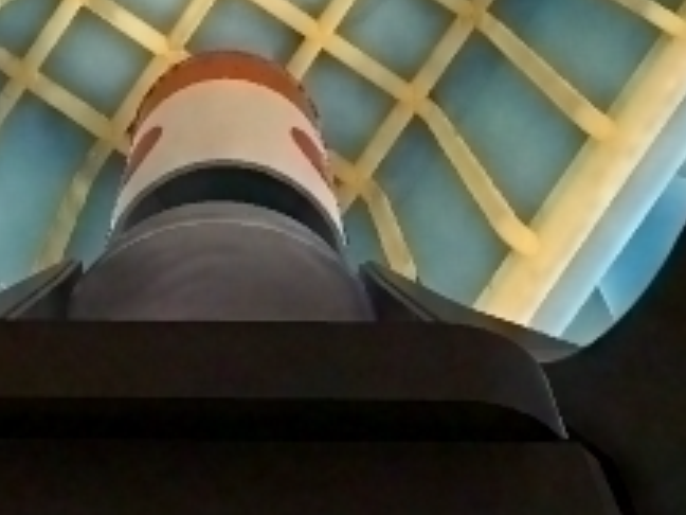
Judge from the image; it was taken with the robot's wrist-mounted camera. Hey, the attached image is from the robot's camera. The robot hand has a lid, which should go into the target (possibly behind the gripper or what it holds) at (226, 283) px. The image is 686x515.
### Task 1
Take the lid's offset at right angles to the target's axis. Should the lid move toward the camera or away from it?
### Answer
away

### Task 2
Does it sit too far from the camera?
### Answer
No.

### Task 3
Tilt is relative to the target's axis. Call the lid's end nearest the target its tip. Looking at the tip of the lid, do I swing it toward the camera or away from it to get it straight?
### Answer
Away

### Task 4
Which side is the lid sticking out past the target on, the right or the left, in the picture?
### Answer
left

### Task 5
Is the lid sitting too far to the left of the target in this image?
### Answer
Yes
